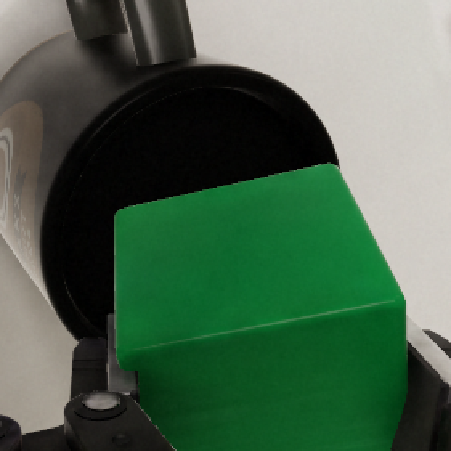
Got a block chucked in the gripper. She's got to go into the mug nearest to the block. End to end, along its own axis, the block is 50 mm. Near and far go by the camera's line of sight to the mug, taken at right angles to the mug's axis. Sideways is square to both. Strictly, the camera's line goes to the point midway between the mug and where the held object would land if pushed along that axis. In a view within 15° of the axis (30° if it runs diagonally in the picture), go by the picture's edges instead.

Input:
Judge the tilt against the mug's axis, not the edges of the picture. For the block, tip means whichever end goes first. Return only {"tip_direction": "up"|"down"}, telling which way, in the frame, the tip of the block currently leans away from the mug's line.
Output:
{"tip_direction": "up"}

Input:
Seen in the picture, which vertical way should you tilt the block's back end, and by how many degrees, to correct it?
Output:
Up, 21°

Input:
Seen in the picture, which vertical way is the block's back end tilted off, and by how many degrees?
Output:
Down, 21°

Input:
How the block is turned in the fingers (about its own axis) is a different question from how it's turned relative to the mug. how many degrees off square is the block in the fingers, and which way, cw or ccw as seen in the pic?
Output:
12° ccw

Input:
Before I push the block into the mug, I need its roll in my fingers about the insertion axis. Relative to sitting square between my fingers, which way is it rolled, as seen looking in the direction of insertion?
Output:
Counterclockwise

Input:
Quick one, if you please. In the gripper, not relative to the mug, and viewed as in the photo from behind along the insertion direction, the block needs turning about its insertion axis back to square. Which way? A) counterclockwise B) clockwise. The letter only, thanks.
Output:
B

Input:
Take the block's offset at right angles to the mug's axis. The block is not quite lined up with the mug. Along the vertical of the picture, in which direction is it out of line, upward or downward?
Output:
Downward

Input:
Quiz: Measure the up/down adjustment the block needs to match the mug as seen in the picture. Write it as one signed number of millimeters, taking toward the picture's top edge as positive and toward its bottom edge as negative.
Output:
+1.4 mm

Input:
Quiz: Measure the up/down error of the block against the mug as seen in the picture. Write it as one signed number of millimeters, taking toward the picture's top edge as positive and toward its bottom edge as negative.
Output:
-1.4 mm

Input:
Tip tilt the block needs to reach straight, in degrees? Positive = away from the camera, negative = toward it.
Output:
-6°

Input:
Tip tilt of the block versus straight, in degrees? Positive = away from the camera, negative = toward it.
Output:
+6°
